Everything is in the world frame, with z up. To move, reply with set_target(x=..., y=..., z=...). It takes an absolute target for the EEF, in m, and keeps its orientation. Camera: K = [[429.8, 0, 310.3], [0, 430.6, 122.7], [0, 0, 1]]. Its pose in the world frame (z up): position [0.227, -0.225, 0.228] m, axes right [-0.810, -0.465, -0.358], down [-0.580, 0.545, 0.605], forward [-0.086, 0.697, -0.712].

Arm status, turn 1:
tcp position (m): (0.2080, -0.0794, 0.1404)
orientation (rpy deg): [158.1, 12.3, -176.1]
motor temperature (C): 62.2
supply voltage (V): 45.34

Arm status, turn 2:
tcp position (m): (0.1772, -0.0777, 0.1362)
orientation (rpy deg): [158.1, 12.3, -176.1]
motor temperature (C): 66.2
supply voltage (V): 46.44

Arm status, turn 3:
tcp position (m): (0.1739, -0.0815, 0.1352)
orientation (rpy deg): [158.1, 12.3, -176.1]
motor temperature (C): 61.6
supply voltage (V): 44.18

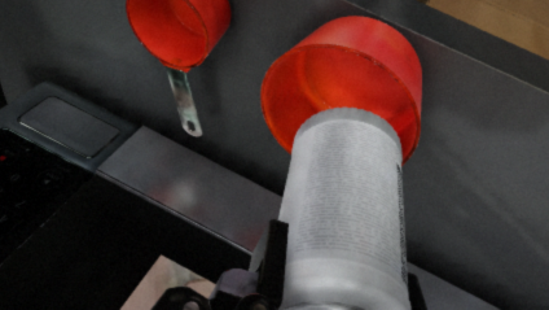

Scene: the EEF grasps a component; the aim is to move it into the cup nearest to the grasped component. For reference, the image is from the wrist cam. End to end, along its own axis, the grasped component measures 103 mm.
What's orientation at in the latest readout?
[158.1, 12.3, -176.1]
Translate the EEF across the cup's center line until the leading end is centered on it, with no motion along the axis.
set_target(x=0.1828, y=-0.0697, z=0.1352)
